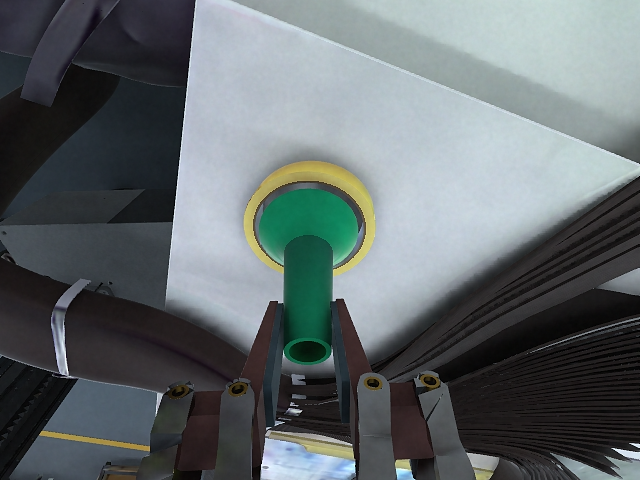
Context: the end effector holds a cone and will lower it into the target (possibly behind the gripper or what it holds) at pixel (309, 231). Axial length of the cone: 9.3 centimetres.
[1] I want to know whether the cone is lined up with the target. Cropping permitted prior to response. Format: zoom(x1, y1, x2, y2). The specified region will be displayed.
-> zoom(170, 100, 440, 370)
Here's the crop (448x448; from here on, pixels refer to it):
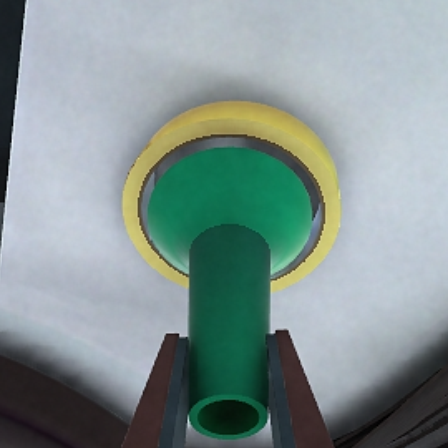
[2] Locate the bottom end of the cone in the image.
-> x=230, y=219
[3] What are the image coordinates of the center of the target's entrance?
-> x=231, y=218
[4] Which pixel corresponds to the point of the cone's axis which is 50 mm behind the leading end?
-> x=228, y=304
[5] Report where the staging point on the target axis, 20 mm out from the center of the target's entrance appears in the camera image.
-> x=229, y=244
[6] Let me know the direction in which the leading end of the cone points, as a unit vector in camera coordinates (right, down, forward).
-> [-0.02, -0.62, 0.79]
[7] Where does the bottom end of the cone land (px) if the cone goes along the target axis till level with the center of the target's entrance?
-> x=230, y=210
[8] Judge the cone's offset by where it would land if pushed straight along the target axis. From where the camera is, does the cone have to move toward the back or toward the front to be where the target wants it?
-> back
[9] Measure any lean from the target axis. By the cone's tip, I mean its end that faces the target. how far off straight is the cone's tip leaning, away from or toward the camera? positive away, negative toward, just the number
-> -5°
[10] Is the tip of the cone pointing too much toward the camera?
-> Yes
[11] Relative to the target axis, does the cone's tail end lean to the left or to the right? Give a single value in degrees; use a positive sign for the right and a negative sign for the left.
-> 2
